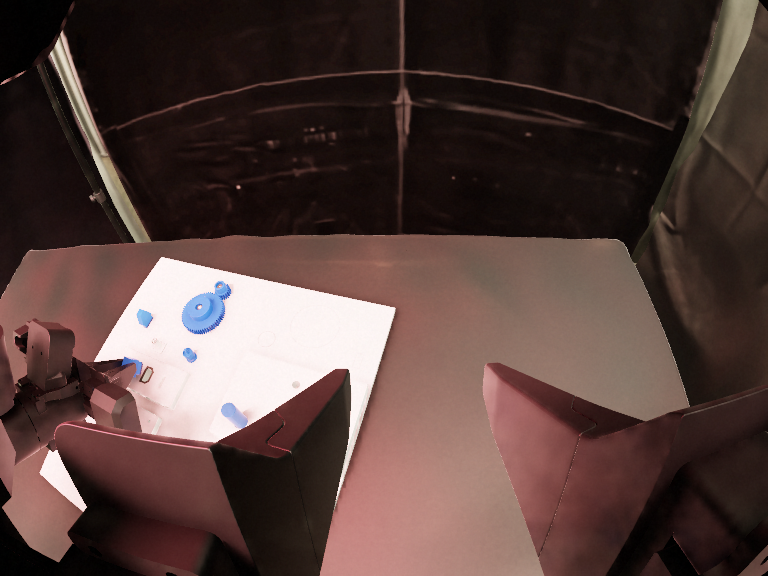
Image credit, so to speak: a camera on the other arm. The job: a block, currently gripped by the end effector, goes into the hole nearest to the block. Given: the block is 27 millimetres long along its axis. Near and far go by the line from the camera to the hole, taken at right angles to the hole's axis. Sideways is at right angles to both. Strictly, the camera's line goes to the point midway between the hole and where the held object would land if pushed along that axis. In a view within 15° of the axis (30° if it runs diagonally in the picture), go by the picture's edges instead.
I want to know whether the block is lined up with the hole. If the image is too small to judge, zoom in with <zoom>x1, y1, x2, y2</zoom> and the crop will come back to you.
<zoom>110, 320, 210, 420</zoom>
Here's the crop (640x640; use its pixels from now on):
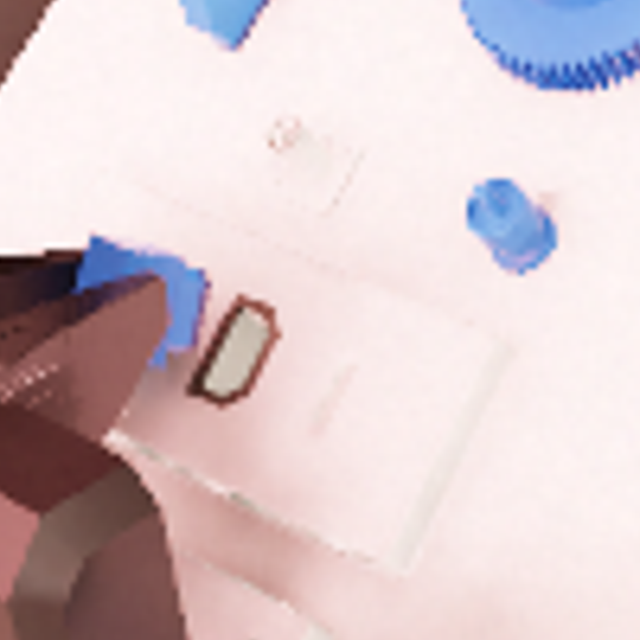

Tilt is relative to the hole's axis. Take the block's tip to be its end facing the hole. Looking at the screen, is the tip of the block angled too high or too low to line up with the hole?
Too high

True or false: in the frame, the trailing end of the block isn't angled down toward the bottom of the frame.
False
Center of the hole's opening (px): x=237, y=353
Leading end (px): x=190, y=310
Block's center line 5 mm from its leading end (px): x=173, y=307
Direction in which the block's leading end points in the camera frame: [0.12, 0.27, 0.95]
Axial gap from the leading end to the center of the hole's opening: 19 mm
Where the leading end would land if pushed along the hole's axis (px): x=239, y=354
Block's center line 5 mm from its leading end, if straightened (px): x=177, y=298
